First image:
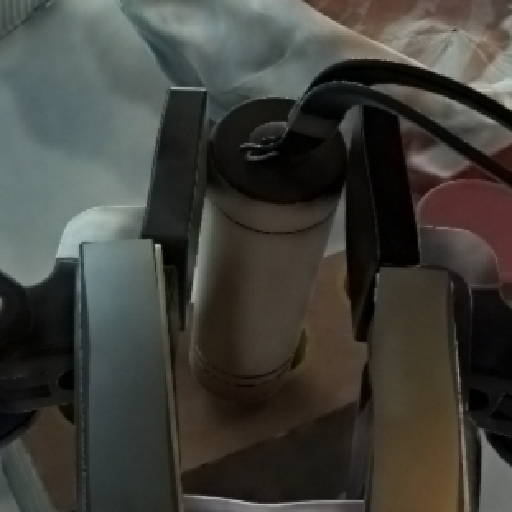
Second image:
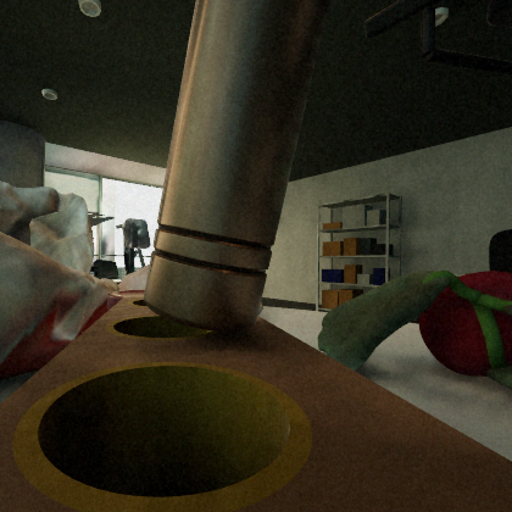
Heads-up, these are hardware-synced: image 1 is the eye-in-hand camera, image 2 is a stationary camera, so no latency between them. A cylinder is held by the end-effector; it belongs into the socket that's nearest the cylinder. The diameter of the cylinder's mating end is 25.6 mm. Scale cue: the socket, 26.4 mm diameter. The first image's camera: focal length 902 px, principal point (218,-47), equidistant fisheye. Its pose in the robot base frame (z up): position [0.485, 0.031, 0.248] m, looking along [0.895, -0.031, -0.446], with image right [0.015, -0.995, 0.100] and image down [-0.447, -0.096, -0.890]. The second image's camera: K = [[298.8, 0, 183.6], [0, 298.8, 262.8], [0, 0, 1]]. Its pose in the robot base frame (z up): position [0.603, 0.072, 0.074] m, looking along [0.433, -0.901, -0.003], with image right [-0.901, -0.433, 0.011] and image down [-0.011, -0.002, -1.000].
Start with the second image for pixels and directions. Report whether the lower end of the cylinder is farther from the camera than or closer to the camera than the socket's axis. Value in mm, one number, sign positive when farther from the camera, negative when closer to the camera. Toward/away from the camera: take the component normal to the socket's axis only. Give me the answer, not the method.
-10.2
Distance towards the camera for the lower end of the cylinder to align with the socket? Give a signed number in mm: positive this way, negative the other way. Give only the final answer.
-10.2
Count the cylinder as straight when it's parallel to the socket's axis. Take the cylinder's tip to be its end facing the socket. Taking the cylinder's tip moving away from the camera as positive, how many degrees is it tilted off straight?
7°
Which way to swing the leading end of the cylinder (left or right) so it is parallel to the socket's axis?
right
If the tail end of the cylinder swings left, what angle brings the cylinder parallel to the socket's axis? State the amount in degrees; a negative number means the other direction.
+10
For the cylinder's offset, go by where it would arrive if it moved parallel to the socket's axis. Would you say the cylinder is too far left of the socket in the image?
No
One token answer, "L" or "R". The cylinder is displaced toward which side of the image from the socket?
R
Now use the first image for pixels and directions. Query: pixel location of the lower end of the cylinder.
(240,359)
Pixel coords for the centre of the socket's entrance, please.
(258,339)
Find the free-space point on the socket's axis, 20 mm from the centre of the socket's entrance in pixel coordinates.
(269,290)
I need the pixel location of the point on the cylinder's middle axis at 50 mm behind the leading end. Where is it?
(259,258)
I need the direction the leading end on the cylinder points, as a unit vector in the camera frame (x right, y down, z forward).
[-0.06, 0.78, 0.63]
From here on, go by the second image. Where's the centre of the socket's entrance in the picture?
(165,325)
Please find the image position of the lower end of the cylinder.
(198,310)
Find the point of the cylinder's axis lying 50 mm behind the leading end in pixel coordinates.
(245,78)
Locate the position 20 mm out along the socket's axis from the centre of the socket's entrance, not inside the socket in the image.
(166,248)
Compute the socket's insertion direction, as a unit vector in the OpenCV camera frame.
[-0.01, 1.00, 0.00]
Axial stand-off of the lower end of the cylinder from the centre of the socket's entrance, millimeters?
5.4 mm
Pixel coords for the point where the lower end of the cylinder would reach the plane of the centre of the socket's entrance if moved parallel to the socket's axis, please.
(198,334)
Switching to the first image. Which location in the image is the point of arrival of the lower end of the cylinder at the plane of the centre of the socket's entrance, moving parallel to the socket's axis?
(237,372)
